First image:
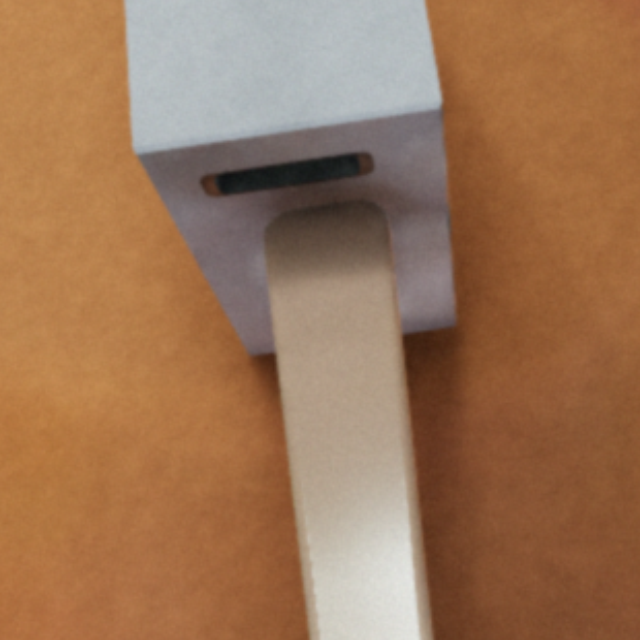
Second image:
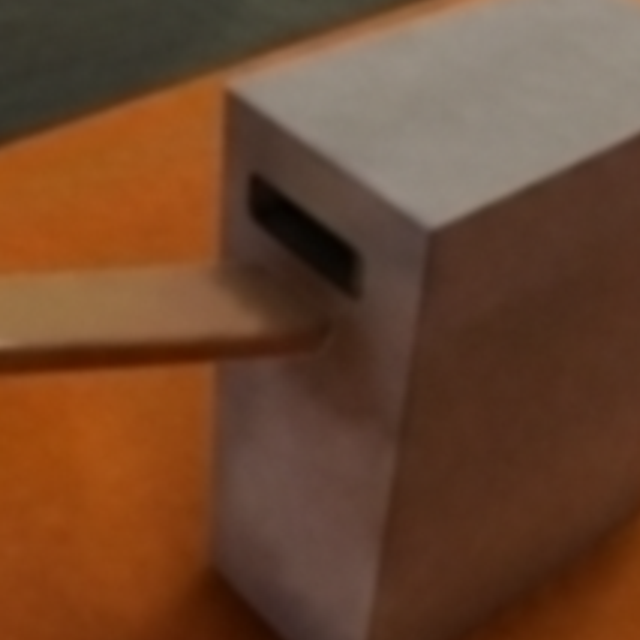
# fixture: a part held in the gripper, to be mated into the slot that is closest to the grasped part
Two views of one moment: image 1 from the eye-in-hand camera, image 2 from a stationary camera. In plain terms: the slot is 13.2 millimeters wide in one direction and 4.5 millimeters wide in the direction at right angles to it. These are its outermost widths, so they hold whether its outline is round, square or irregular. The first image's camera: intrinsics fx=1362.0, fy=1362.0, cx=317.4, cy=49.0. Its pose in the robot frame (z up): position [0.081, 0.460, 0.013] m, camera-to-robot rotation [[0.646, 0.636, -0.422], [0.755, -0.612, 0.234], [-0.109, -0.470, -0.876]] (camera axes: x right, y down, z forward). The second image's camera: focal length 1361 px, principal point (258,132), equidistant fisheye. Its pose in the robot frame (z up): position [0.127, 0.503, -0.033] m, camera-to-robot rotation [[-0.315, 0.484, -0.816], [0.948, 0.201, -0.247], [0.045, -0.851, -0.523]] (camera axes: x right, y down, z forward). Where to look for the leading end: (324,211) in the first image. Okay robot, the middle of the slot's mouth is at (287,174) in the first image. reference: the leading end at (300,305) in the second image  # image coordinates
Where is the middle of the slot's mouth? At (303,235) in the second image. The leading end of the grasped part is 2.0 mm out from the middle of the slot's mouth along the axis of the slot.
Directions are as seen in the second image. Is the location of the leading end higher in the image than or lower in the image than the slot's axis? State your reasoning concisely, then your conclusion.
Leading end at (300,305), slot at (303,235)
Gap along the axis ≈ 2.0 mm
Pushed straight in, it lands at (318,297)
Its miss has a component of 62.6 px down in the image
Scale that way ≈ 11.55 px/mm
Offset = 62.6 / 11.55 = 5.4 mm
Answer: lower
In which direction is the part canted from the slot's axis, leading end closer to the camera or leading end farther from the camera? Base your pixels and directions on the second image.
farther
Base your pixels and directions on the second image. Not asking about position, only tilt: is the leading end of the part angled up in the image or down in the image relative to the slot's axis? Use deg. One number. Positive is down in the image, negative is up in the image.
+14
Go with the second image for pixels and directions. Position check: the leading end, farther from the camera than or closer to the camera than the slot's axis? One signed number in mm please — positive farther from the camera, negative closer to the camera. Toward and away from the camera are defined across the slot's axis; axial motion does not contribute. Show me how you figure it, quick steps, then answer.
The second image: leading end at (300,305), slot at (303,235)
The first image: leading end at (324,211), slot at (287,174)
Let g be the gap along the axis, d the offset away from the second image's camera, and s the offset downward in the second image
s ≈ 5.4 mm
In the second image it looks 2.6 mm out along the axis: 0.84 g + 0.54 d - 0.01 s = 2.6
In the first image it looks 3.0 mm across the axis (right is positive): -0.64 d + 0.77 s = 3.0
Solving: g = 2.0 mm, d = 1.8 mm
Answer: +1.8
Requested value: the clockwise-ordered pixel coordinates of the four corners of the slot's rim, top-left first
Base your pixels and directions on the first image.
(211,176), (357,154), (361,173), (220,194)
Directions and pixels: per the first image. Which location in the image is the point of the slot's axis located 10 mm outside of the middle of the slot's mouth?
(299,279)
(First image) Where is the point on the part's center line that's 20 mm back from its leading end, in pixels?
(343,388)
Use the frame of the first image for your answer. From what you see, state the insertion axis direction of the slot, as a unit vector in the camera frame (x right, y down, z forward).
[-0.11, -0.87, 0.48]
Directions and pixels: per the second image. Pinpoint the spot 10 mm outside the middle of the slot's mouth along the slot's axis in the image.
(209,275)
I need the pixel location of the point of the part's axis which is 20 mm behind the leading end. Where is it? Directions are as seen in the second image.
(118,318)
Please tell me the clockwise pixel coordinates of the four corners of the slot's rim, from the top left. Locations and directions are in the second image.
(257,178), (355,252), (351,295), (255,219)
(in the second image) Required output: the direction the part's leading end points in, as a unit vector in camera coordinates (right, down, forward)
[0.71, 0.04, 0.70]
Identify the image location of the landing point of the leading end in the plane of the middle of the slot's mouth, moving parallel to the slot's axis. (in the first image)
(321,192)
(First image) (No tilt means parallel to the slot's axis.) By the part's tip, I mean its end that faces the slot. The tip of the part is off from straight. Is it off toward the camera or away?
away
